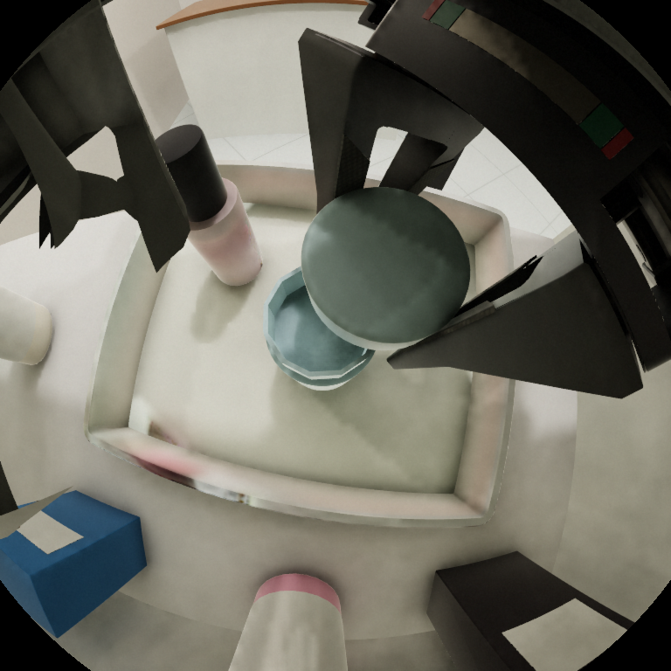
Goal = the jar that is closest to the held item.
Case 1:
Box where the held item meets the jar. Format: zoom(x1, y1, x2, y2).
zoom(130, 130, 490, 490)
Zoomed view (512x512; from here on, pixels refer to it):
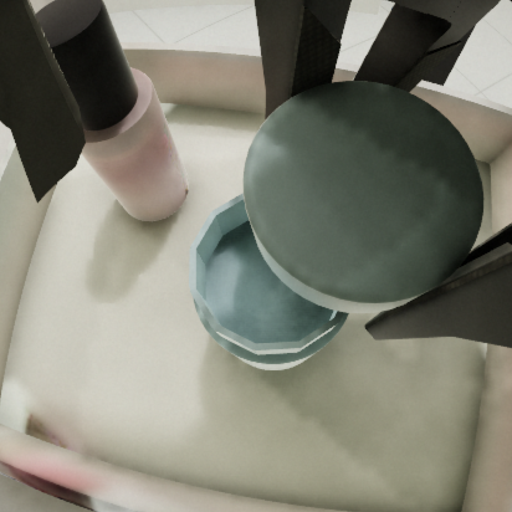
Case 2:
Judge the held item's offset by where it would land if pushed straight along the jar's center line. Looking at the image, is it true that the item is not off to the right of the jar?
No
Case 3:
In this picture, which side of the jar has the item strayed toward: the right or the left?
It has strayed toward the right.
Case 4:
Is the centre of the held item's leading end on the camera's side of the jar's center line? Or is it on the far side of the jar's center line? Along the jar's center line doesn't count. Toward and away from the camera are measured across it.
Far side
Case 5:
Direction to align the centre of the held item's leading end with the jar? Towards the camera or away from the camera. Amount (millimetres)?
Towards, 13 mm
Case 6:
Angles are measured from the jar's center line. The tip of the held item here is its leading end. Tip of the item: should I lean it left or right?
Left.
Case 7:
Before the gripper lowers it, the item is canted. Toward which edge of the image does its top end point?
Left
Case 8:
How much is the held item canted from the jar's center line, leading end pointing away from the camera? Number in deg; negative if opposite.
3
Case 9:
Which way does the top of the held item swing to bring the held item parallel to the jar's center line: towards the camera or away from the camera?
Away
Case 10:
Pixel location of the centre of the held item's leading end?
x=356, y=210
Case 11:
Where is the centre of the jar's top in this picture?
x=272, y=264
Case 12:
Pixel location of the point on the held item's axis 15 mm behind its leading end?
x=368, y=177
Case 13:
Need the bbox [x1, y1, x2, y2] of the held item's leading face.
[252, 123, 454, 313]
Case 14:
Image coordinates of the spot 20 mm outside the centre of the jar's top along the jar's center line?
x=272, y=229
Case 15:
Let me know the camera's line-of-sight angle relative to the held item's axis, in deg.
23 degrees
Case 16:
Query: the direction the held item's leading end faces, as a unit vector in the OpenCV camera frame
[0.01, 0.17, 0.99]
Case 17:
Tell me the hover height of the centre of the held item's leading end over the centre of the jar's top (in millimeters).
8 mm
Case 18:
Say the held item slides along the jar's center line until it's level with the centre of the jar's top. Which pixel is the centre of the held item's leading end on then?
x=349, y=224
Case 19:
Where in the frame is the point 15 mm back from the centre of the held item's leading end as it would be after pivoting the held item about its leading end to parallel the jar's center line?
x=373, y=174
